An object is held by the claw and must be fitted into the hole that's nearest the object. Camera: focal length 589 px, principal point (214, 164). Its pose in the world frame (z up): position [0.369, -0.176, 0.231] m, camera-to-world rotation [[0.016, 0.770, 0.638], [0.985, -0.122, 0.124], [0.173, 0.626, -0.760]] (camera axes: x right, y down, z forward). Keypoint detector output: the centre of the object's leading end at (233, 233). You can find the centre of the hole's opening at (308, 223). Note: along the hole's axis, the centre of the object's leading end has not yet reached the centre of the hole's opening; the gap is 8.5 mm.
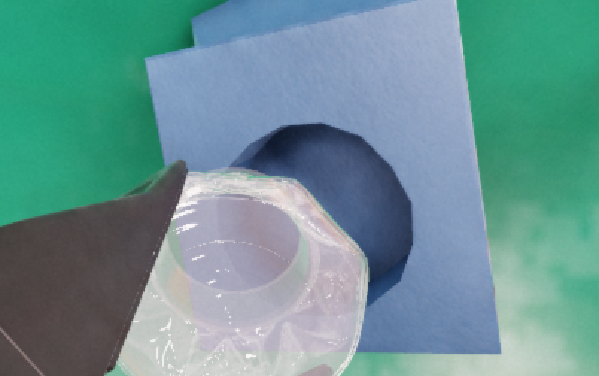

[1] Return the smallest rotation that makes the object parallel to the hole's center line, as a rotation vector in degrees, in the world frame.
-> [19, -10, 4]

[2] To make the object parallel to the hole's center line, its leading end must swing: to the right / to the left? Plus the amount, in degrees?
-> 20° right

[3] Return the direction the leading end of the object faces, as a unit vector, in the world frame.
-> [0.33, 0.21, -0.92]

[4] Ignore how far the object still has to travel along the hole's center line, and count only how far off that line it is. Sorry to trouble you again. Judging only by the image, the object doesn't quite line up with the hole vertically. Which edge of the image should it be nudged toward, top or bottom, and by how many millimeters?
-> Top, 3.1 mm

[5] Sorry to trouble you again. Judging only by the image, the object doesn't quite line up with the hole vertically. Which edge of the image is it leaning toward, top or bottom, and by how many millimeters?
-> Bottom, 3.1 mm

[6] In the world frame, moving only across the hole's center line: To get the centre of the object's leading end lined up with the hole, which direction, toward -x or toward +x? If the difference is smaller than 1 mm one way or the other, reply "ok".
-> -x

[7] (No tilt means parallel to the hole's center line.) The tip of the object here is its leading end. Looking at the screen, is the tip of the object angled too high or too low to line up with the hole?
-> Too high

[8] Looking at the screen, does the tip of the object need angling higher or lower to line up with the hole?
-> Lower

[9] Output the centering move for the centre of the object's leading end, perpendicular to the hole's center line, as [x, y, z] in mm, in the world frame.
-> [-6.3, 17.7, 8.7]
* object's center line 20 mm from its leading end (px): (231, 268)
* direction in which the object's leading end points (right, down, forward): [0.05, -0.35, 0.94]
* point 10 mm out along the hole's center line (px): (300, 232)
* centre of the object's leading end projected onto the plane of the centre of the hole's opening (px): (243, 225)
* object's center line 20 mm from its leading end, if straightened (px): (205, 254)
